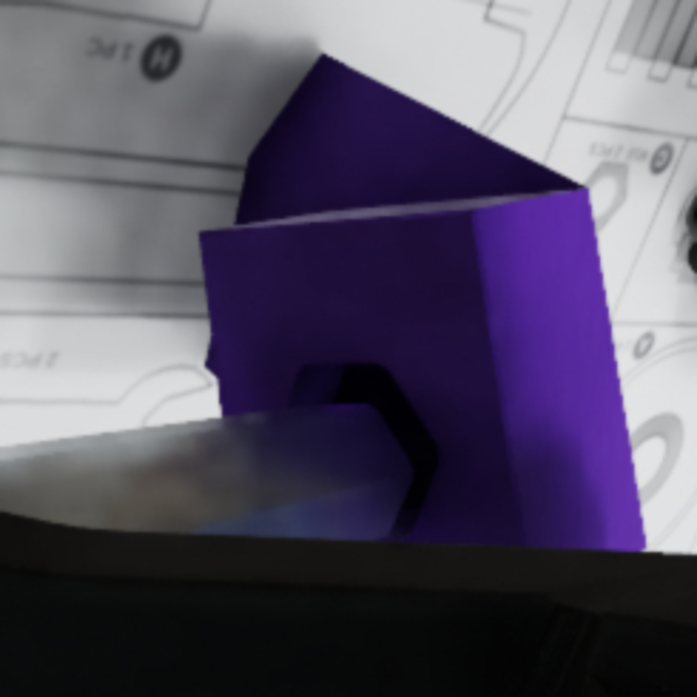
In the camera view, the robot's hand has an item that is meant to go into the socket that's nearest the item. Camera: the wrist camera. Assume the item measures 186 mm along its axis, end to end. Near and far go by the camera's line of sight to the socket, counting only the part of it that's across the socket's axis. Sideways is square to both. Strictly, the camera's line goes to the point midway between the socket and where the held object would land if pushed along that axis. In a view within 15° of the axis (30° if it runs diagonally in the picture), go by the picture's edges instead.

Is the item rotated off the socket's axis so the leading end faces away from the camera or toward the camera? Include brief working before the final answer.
Leading end at [347, 469]
50 mm back along its center line: [133, 518]
If it were straight, that would be at [99, 580]
The difference has a component of 50.0 px toward the camera
At about 7.34 px/mm, that's 50.0 / 7.34 = 6.8 mm
Its tail end leans asin(6.8 / 50) = 8° that way, so its leading end points away from the camera
Final answer: away
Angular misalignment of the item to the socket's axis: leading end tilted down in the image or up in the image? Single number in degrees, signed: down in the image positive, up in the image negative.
5
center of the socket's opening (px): [353, 448]
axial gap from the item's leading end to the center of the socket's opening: 3.0 mm
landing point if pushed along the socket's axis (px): [358, 464]
